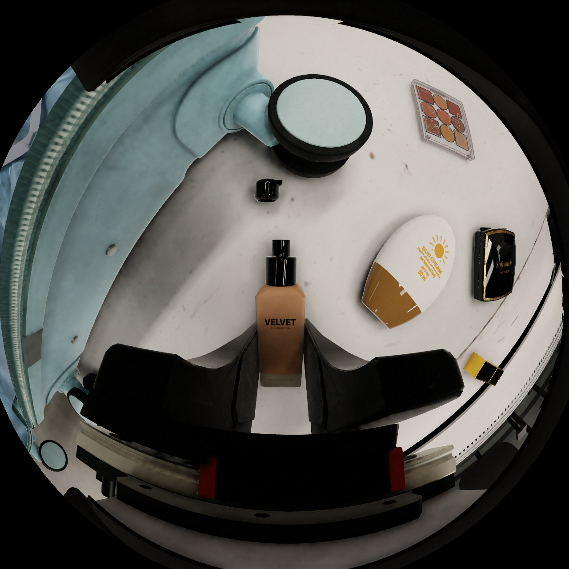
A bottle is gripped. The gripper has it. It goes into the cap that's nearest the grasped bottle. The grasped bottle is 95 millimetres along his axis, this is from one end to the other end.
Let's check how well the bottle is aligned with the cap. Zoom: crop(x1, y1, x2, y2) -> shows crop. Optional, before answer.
crop(210, 180, 350, 320)
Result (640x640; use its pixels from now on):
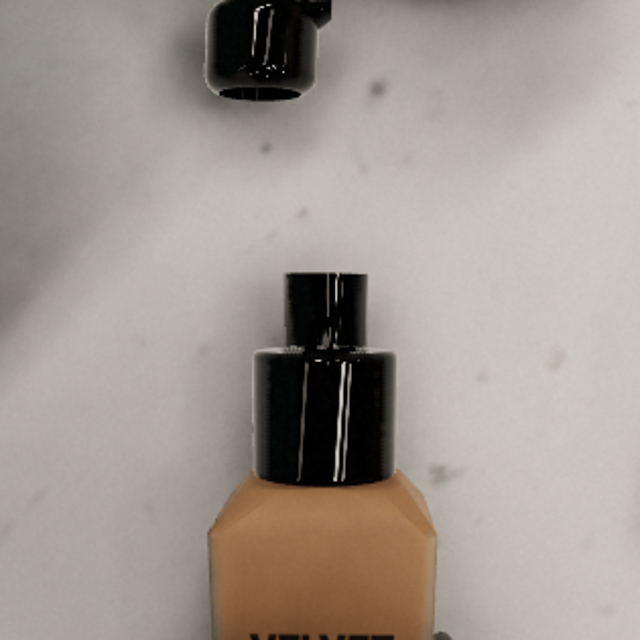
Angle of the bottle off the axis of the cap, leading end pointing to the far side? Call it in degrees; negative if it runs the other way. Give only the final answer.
2
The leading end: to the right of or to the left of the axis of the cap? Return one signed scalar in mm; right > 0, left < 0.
9
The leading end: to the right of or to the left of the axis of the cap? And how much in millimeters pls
9 mm right
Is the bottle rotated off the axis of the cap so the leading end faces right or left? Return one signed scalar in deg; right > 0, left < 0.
-1
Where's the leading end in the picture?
[325, 273]
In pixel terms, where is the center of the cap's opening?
[259, 93]
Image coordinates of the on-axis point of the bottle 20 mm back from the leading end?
[325, 424]
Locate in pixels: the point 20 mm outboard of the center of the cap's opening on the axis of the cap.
[256, 240]
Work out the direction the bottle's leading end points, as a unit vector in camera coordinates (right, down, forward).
[0.00, -0.98, -0.19]
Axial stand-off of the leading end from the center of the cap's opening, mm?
24 mm
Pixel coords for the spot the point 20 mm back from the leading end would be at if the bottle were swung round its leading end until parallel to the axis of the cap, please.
[322, 423]
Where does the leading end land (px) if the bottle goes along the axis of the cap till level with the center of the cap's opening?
[330, 92]
